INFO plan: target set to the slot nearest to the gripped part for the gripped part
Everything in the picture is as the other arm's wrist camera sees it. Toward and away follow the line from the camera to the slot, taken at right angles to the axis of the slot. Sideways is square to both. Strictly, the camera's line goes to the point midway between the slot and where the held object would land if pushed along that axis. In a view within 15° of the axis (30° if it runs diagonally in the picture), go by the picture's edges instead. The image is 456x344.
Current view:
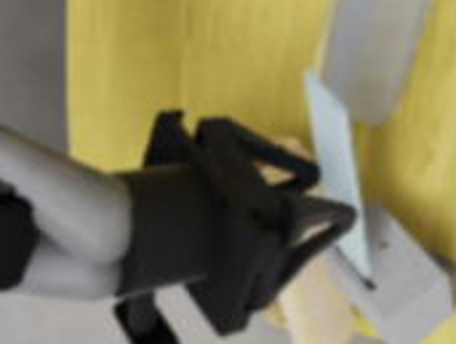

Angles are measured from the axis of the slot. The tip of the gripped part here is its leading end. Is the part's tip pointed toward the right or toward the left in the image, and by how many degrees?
Toward the left, 5°
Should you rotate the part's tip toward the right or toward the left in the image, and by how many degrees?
Toward the right, 5°
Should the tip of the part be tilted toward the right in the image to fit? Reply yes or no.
yes
